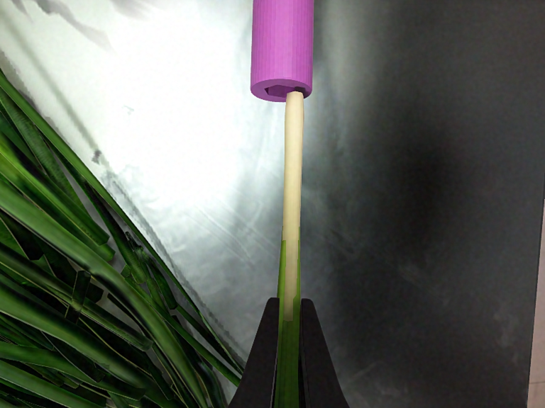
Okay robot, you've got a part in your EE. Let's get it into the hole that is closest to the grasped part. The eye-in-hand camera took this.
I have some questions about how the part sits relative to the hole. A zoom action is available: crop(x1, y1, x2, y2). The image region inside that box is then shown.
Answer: crop(240, 50, 370, 180)
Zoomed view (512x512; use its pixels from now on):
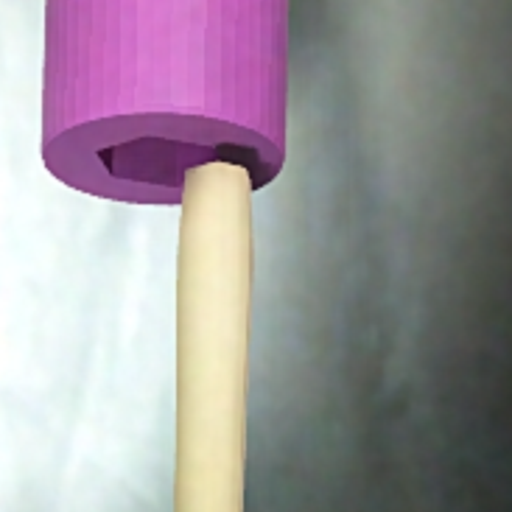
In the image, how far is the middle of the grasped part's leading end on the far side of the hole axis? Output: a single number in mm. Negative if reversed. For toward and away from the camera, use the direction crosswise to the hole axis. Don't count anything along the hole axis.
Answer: -5
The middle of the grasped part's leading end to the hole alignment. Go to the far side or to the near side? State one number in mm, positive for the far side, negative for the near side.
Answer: +5
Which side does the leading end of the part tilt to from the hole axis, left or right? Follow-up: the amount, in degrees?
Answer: 0.3° right
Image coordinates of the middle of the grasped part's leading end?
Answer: (218, 161)
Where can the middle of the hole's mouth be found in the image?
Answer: (162, 162)
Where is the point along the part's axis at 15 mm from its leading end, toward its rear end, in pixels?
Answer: (213, 331)
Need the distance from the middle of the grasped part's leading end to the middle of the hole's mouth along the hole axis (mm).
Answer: 2
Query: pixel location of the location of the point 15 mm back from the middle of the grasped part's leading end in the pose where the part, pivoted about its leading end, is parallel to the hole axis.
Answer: (214, 331)
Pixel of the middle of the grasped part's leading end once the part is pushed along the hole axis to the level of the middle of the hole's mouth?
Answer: (219, 141)
